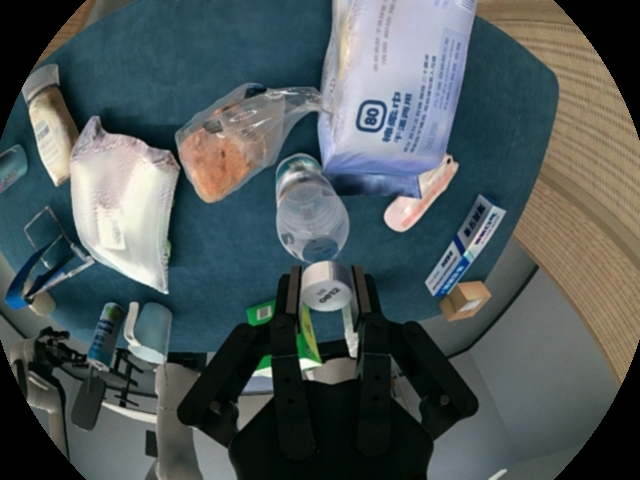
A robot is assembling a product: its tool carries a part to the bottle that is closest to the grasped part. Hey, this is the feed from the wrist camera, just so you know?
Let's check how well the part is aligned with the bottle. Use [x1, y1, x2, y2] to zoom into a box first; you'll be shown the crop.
[270, 200, 370, 300]
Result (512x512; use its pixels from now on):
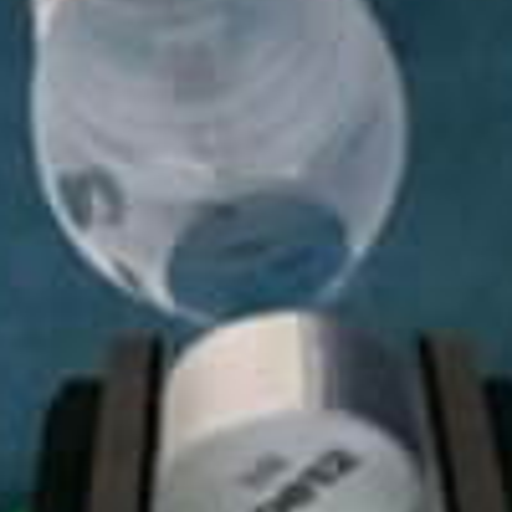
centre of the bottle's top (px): [280, 335]
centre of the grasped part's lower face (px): [289, 397]
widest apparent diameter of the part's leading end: 247 px
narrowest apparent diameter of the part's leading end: 166 px
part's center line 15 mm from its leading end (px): [292, 493]
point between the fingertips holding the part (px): [289, 422]
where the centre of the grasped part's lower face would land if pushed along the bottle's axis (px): [277, 354]
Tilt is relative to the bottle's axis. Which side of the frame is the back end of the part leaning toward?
Left
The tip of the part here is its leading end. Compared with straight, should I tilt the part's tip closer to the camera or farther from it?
Closer to the camera.
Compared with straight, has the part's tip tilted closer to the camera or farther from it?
Farther from the camera.
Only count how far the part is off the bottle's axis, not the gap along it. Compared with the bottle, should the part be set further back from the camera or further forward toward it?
Further forward
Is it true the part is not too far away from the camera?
No
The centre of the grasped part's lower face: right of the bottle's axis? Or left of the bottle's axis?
left
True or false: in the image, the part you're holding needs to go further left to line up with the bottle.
False
